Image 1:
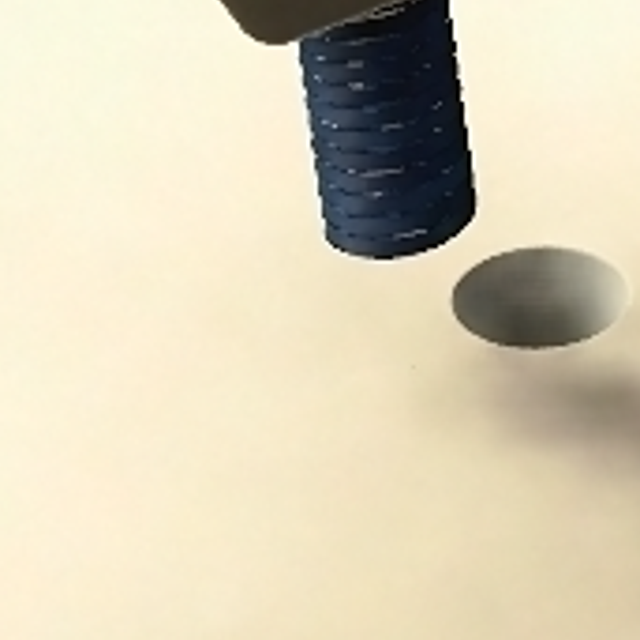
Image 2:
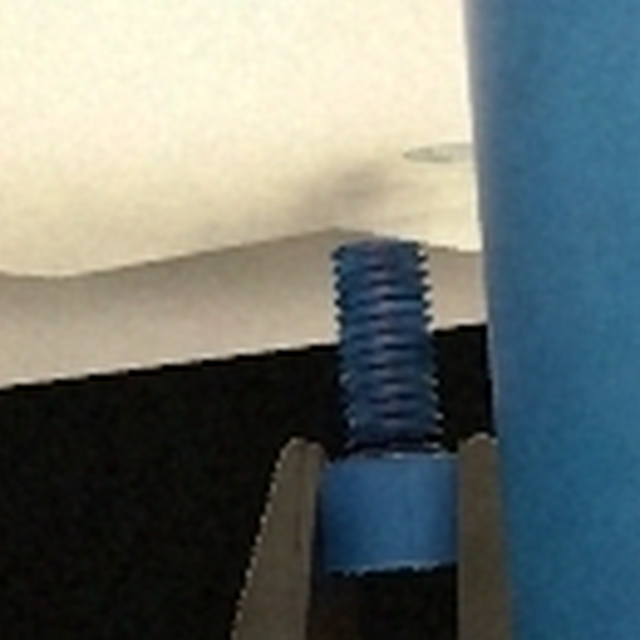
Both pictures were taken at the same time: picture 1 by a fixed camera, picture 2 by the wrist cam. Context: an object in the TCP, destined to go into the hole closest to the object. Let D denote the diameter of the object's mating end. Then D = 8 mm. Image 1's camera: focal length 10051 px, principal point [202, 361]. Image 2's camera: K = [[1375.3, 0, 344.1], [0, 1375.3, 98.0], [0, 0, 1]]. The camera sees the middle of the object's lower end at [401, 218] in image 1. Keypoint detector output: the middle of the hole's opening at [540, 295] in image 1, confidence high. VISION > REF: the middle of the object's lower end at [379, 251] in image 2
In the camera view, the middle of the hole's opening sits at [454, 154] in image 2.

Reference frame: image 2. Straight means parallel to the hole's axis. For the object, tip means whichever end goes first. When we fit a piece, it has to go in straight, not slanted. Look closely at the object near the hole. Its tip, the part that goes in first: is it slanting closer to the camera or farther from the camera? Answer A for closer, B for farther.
B
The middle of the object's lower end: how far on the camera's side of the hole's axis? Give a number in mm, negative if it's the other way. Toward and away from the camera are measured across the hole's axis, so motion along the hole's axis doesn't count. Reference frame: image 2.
+5.0
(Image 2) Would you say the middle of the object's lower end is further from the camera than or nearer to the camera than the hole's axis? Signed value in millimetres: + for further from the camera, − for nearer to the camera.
-5.0
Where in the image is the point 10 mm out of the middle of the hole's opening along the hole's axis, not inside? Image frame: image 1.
[530, 135]
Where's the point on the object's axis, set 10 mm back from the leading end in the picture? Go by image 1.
[377, 53]
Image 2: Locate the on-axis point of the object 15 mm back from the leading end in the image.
[393, 434]
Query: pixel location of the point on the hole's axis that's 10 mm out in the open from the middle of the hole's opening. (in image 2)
[463, 267]
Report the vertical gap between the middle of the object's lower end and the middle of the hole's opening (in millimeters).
8.9
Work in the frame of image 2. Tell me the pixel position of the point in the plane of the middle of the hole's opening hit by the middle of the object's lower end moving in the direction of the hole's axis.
[372, 148]
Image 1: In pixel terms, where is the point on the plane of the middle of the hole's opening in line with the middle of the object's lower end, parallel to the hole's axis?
[411, 360]
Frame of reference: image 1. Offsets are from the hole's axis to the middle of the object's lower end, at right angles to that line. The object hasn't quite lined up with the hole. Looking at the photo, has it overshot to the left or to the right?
It has overshot to the left.
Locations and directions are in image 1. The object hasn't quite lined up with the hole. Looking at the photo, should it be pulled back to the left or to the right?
It should be pulled back to the right.
